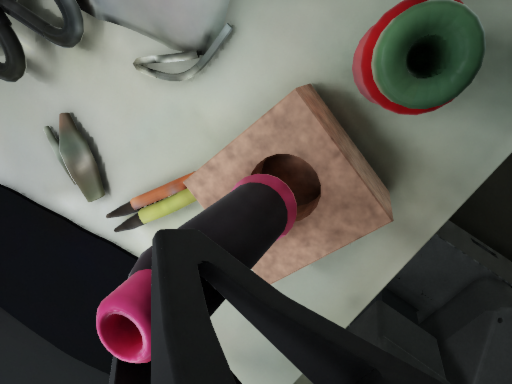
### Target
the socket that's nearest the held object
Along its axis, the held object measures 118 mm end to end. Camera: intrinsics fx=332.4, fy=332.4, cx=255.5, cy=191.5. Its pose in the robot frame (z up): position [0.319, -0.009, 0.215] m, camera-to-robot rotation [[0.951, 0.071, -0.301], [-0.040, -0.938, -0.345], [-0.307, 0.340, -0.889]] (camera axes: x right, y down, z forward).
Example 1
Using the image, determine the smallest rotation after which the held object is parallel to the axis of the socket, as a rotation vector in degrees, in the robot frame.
[6, 1, 0]
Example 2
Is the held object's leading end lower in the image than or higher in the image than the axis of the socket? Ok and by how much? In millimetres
Lower, 11 mm
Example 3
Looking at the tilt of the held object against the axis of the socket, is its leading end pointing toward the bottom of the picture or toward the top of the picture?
Down
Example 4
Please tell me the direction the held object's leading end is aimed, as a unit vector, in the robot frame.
[0.03, -0.10, -0.99]
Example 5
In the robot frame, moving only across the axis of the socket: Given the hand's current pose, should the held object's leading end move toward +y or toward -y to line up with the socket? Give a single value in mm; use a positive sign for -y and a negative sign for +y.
-10
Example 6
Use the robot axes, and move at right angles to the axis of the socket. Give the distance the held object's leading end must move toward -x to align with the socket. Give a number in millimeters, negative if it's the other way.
-11
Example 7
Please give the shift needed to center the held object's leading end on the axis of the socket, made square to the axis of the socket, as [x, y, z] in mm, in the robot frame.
[11.3, 10.2, 0.0]
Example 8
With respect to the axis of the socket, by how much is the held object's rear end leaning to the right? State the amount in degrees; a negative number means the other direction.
-2
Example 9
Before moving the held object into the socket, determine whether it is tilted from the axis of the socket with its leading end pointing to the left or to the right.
Right
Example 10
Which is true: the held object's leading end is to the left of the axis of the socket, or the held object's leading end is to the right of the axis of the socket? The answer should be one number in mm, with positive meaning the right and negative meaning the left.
-11
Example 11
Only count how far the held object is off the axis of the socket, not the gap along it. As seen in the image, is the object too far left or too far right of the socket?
Too far left
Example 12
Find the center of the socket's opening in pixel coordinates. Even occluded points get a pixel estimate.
[283, 189]
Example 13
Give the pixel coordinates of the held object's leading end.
[262, 207]
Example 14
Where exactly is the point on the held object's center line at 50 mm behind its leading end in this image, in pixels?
[226, 240]
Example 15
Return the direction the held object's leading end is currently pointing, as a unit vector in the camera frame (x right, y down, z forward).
[0.33, -0.24, 0.91]
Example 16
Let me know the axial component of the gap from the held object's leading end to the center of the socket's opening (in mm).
4 mm
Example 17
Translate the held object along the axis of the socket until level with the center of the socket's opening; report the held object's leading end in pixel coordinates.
[264, 204]
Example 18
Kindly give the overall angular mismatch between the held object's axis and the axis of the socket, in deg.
6 degrees
